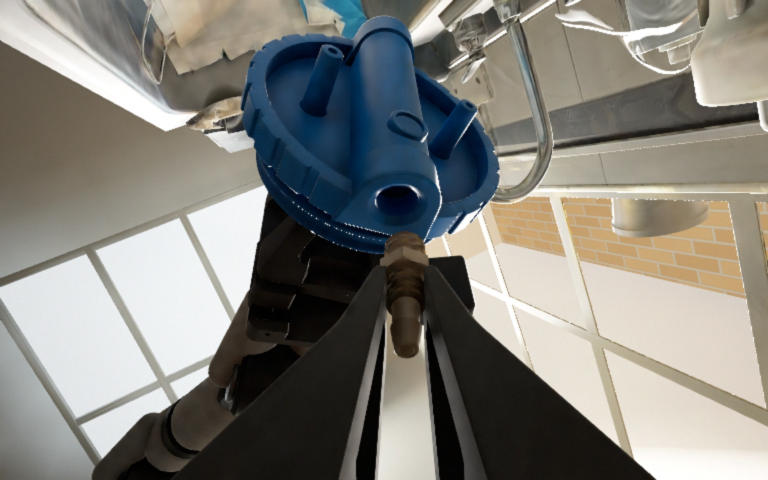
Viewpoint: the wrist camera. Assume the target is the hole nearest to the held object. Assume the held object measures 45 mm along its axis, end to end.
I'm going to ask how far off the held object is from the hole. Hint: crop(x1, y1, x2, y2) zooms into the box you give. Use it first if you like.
crop(250, 150, 520, 420)
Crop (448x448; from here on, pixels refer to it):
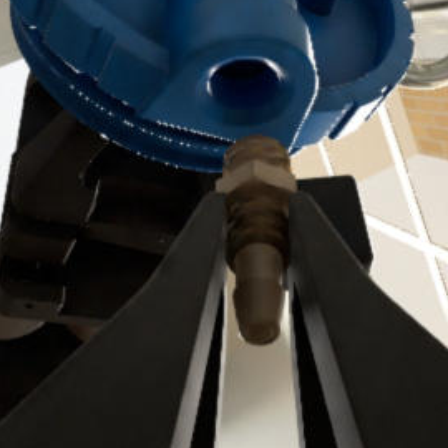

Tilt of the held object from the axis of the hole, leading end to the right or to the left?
Right

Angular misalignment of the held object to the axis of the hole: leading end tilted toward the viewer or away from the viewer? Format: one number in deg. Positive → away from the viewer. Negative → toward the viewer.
+18

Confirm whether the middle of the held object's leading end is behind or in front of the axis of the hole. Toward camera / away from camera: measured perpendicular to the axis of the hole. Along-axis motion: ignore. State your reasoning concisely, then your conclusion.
Leading end at (256, 161), hole at (244, 93)
Gap along the axis ≈ 6.3 mm
Pushed straight in, it lands at (254, 137)
Its miss has a component of 45.2 px away from the viewer
Scale that way ≈ 3.39 px/mm
Offset = 45.2 / 3.39 = 13.3 mm
=> Behind
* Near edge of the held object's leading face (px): (254, 133)
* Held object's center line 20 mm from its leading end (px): (257, 225)
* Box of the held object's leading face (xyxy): [223, 133, 290, 188]
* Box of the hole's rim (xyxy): [199, 59, 289, 123]
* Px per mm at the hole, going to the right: 5.3
